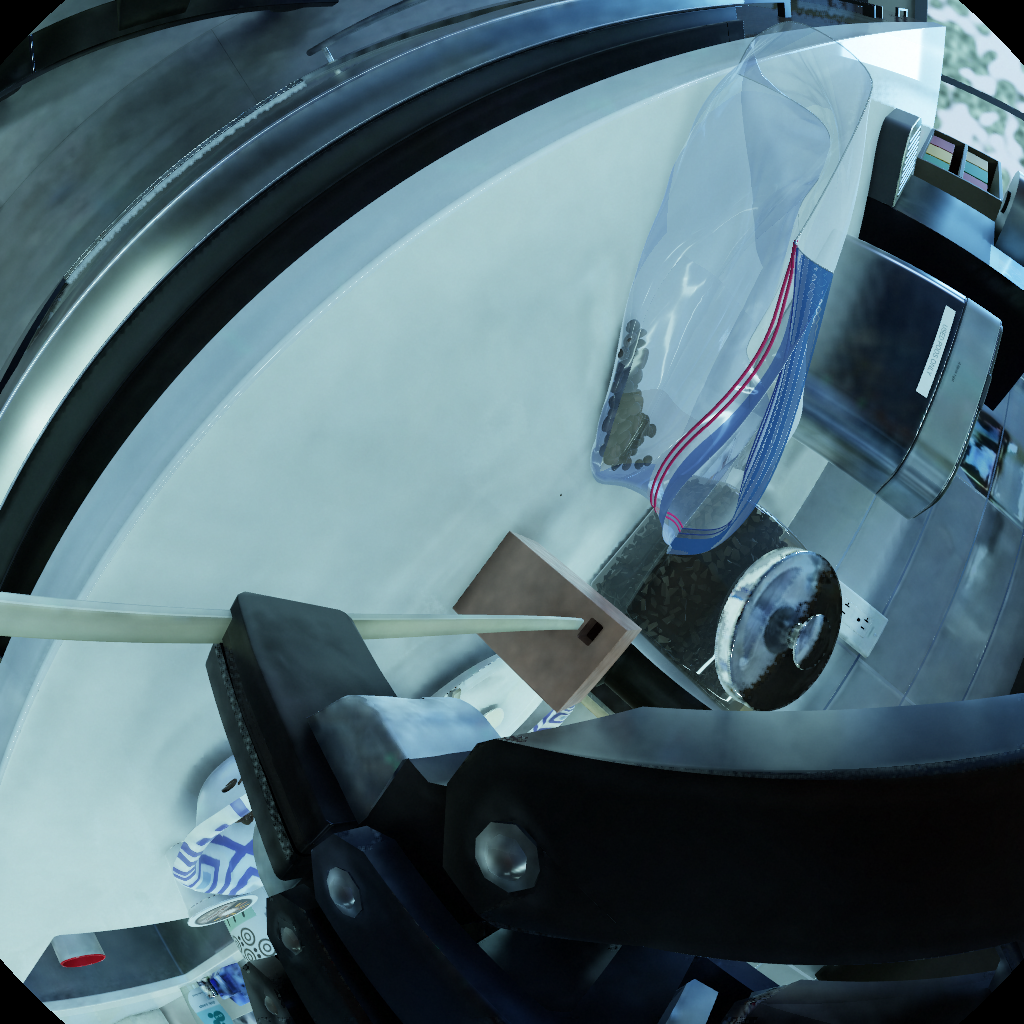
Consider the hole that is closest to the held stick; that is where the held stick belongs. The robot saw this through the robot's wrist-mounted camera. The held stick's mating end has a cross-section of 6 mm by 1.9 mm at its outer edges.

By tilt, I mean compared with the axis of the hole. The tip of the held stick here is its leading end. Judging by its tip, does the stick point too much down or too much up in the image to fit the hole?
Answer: up
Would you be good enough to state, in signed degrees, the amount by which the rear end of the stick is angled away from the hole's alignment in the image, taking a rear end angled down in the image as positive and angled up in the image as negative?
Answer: +2°
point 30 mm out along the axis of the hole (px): [568, 633]
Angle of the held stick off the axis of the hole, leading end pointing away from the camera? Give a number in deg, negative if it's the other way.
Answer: 0
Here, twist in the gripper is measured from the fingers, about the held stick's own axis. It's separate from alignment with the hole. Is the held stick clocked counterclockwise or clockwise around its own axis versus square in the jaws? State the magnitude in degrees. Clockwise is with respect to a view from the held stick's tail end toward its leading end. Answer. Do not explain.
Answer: 3° counterclockwise
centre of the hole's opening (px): [590, 631]
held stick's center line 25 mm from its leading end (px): [560, 625]
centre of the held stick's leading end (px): [579, 623]
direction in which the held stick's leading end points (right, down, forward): [0.44, 0.19, 0.88]
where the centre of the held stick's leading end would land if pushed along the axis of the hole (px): [582, 623]
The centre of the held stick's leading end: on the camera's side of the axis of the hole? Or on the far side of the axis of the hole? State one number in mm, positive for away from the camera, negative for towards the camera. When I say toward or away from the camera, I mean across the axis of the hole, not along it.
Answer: 4
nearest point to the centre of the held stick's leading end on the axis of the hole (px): [587, 631]
